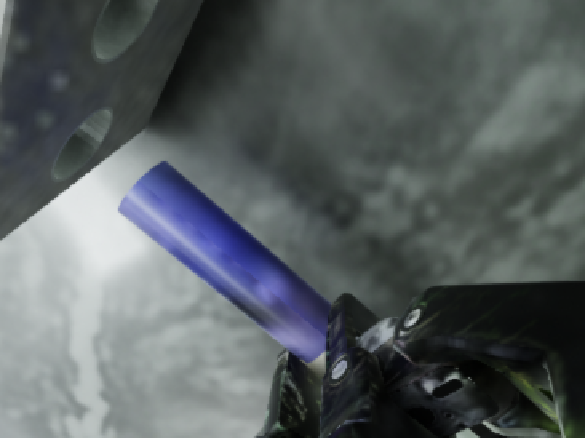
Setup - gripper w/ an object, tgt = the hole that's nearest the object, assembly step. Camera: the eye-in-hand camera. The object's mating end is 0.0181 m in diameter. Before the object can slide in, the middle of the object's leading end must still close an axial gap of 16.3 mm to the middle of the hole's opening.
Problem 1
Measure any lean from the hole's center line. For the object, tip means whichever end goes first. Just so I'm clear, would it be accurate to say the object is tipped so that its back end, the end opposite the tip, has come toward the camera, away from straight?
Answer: Yes
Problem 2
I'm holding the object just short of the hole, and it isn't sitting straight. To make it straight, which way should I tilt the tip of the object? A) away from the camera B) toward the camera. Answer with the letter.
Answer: B
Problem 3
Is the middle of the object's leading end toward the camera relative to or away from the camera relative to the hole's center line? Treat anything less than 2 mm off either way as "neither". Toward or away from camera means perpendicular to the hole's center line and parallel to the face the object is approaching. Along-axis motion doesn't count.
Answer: neither
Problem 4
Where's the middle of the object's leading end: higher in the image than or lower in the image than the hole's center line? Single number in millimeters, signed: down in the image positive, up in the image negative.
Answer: 0
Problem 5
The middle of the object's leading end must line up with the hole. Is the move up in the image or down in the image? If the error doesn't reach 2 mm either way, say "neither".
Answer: neither
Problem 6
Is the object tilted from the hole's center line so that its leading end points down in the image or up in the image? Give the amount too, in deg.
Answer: Up, 4°
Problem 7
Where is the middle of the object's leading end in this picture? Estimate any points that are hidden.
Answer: [141, 185]
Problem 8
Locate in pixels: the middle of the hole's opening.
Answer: [83, 144]
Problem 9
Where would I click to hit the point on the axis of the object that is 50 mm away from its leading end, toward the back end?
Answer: [292, 308]
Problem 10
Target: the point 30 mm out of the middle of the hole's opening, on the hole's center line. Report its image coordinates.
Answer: [187, 218]
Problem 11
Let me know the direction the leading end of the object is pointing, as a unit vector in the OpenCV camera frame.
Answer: [-0.75, -0.64, -0.18]
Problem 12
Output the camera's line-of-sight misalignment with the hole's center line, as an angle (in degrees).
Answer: 74°
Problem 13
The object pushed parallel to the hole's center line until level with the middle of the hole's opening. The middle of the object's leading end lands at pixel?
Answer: [83, 144]
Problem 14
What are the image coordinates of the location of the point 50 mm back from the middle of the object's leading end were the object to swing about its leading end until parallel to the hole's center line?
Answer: [297, 296]
